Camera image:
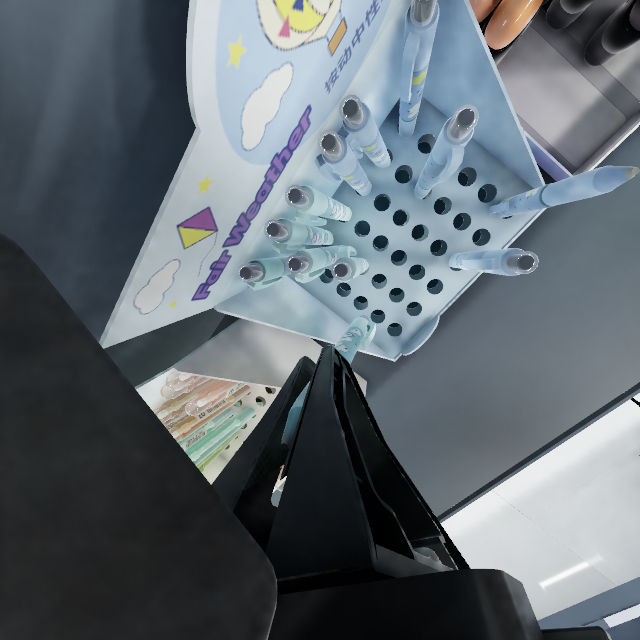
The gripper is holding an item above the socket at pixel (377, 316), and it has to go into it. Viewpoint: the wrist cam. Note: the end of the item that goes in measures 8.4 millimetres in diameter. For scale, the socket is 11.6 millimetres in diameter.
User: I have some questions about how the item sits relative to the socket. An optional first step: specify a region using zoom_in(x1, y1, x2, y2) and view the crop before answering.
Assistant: zoom_in(330, 230, 430, 330)
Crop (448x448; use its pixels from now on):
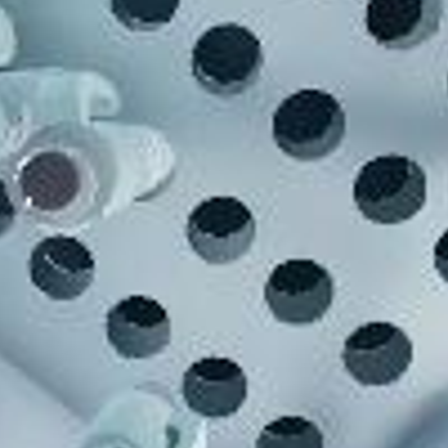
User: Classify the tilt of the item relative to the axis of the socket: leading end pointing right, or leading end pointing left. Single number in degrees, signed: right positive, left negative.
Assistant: 5
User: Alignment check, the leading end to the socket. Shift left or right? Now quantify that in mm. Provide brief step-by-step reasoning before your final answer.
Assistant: Leading end at (151, 405), socket at (214, 388)
Gap along the axis ≈ 29.7 mm
Pushed straight in, it lands at (162, 350)
Its miss has a component of 56.3 px left
Scale that way ≈ 5.78 px/mm
Offset = 56.3 / 5.78 = 9.7 mm
=> 9.7 mm right
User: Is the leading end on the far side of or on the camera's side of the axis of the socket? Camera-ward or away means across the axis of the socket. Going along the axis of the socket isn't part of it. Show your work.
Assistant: Leading end at (151, 405), socket at (214, 388)
Gap along the axis ≈ 29.7 mm
Pushed straight in, it lands at (162, 350)
Its miss has a component of 29.8 px towards the camera
Scale that way ≈ 5.45 px/mm
Offset = 29.8 / 5.45 = 5.5 mm
=> camera's side
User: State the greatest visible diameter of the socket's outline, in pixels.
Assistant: 68
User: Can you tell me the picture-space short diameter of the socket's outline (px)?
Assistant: 63
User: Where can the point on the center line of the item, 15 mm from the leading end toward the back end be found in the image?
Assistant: (135, 430)
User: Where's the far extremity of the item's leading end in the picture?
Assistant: (147, 431)
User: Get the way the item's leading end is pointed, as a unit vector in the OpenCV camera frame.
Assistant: [0.29, -0.24, 0.93]
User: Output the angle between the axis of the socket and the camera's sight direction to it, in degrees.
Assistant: 18
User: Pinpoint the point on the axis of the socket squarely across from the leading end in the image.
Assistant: (209, 447)
